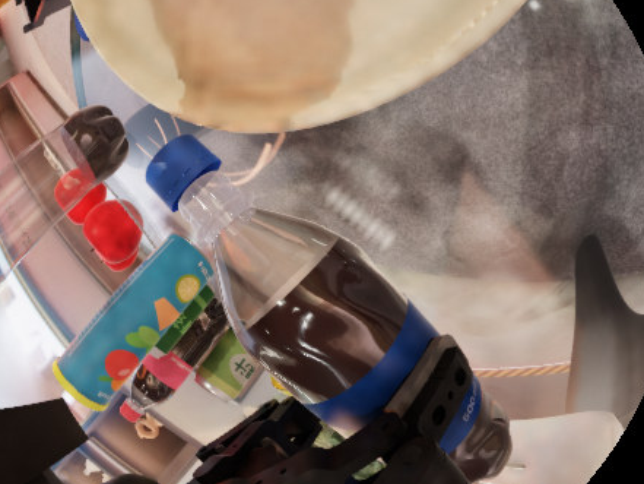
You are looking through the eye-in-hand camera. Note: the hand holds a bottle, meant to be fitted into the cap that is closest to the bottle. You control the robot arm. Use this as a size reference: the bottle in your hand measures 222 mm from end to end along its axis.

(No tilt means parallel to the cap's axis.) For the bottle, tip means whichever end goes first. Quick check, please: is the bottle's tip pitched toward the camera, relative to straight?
No

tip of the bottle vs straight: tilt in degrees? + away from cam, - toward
+14°

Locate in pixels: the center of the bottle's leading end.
(200, 191)

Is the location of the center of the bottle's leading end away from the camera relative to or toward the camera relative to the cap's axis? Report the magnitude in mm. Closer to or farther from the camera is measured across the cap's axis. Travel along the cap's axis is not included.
Hard to tell from this view: somewhere between 6 mm toward and 7 mm away. A closer look or another angle would help.

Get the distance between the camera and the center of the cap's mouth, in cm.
12.3 cm

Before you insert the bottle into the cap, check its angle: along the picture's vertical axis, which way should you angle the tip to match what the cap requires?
Down

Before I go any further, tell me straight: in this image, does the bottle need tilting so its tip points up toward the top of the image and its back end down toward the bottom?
No

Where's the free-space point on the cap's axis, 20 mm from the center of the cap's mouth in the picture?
(222, 211)

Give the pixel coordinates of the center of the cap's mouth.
(190, 180)

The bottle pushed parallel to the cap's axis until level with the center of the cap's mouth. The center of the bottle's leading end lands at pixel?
(190, 181)

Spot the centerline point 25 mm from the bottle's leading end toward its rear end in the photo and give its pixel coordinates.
(237, 232)

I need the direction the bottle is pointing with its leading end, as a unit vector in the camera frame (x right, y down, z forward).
[-0.70, -0.71, 0.10]

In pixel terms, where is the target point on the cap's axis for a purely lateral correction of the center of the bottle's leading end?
(200, 190)
